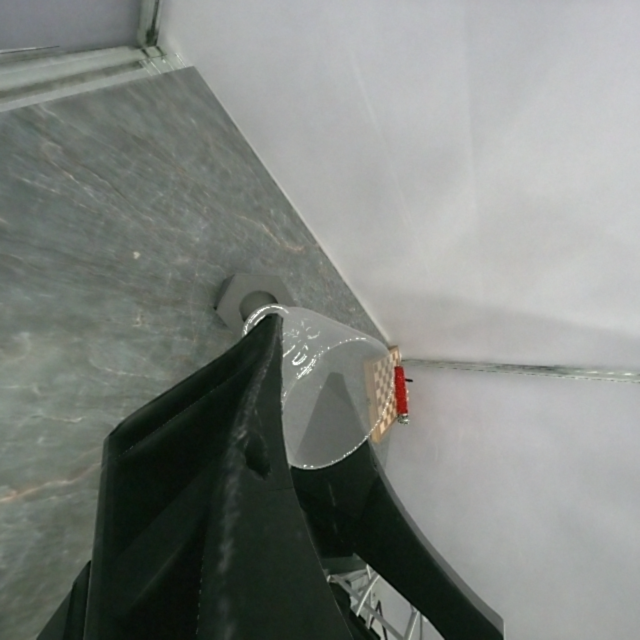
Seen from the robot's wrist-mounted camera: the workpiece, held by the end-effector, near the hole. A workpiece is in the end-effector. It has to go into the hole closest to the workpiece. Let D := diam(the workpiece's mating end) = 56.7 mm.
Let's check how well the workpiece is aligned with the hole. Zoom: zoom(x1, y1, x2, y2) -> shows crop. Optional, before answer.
zoom(200, 260, 420, 480)
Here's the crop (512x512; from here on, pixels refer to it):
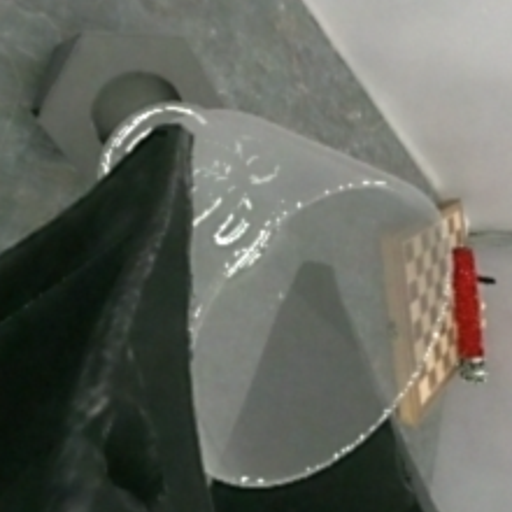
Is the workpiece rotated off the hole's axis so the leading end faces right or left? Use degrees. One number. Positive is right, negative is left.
-6
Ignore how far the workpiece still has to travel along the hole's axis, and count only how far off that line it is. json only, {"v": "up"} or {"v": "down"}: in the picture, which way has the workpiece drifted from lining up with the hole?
{"v": "up"}
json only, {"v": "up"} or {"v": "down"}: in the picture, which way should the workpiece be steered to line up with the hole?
{"v": "down"}
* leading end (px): [170, 168]
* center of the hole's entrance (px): [139, 116]
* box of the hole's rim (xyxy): [90, 70, 184, 158]
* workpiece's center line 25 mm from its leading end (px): [190, 188]
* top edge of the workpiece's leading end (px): [165, 101]
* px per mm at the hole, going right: 1.6
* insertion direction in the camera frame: [-0.41, -0.27, 0.87]
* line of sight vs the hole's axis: 15 degrees
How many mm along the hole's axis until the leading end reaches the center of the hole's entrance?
Can't tell exactly from nearly end-on: about 98 to 130 mm. A look from the side would settle it.
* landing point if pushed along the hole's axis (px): [134, 108]
